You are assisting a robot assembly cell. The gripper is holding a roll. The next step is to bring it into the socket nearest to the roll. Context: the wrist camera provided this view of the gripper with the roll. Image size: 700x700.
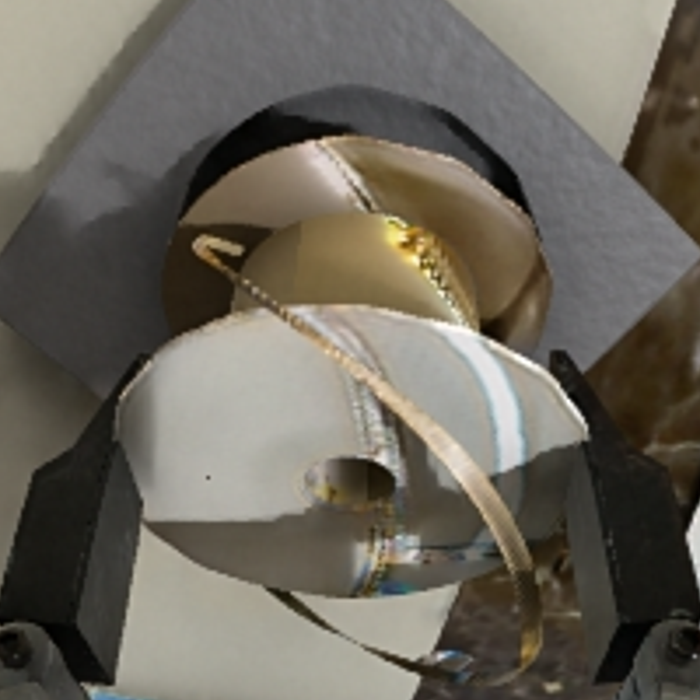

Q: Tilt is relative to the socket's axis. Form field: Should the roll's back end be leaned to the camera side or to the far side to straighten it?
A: The back end should be leaned 20° to the camera side.
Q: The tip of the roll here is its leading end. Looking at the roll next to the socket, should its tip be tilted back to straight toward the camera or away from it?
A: Its tip should be tilted back away from the camera.
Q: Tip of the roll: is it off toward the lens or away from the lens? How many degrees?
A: Toward the lens, 20°
